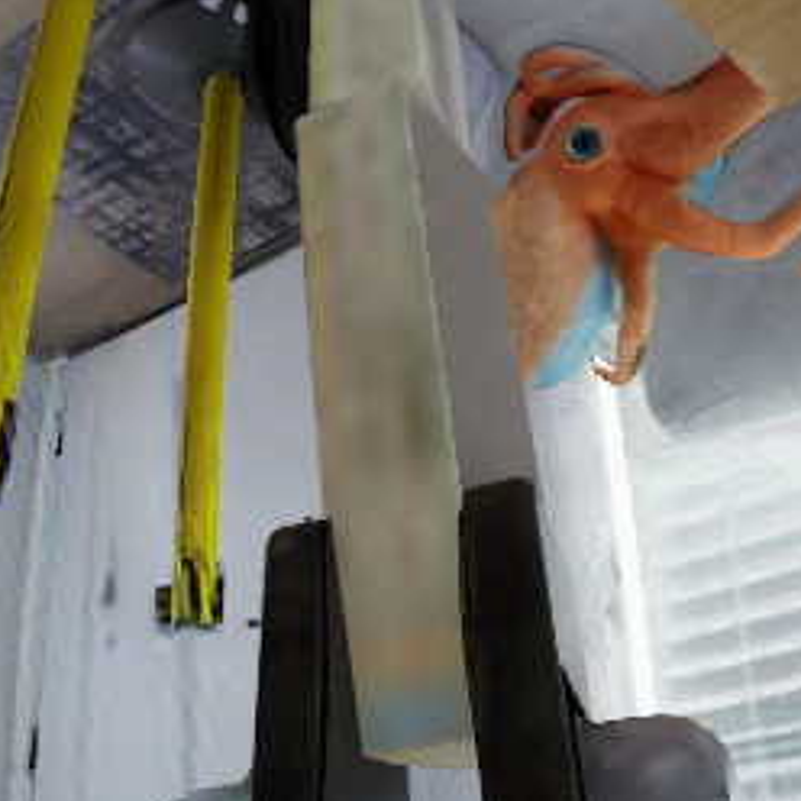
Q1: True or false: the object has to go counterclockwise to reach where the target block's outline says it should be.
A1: False.

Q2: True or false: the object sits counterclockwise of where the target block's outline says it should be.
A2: True.

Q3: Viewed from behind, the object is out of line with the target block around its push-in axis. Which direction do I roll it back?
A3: Clockwise

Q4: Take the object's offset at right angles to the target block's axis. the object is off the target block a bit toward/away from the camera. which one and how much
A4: toward, 2.1 mm

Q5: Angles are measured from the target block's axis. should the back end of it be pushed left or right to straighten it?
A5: left

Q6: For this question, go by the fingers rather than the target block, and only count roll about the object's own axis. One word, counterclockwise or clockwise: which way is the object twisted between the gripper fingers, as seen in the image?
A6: counterclockwise
